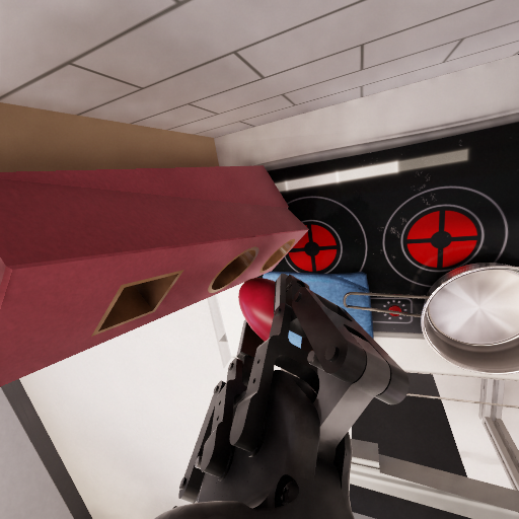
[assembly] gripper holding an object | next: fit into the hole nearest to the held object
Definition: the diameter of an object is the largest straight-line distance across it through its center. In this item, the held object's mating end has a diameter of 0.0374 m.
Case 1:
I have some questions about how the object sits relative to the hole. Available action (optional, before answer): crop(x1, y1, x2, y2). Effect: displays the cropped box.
crop(170, 230, 280, 340)
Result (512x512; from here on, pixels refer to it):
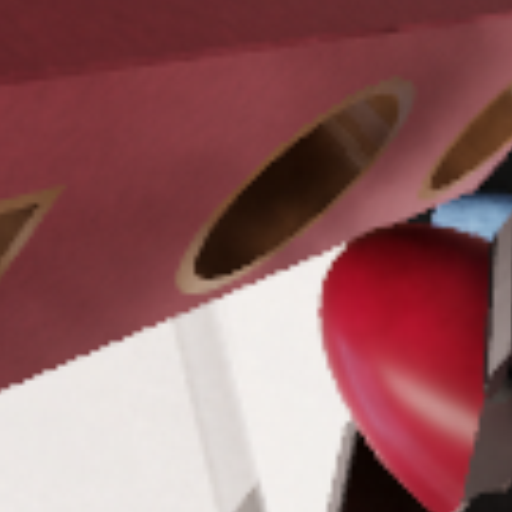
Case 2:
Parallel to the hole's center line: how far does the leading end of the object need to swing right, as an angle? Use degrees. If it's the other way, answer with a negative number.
6
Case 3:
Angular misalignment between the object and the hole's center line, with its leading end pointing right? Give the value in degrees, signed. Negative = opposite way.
-6
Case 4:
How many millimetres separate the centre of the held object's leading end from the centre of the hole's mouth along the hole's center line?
8.2 mm
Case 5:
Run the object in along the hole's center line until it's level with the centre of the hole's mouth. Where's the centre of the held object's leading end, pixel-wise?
(304, 212)
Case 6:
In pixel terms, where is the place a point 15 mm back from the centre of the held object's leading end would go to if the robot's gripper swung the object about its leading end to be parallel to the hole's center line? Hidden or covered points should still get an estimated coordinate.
(404, 324)
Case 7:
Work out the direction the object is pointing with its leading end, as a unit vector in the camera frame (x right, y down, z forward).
[-0.75, -0.66, 0.08]
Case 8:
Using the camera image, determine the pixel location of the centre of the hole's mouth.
(300, 188)
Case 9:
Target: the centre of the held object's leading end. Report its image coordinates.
(339, 251)
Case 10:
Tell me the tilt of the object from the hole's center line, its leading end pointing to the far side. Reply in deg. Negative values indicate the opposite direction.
-8
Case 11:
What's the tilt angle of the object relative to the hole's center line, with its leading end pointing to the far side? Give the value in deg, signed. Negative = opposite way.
-8
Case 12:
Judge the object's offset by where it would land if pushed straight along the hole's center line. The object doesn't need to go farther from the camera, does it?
No, it doesn't.
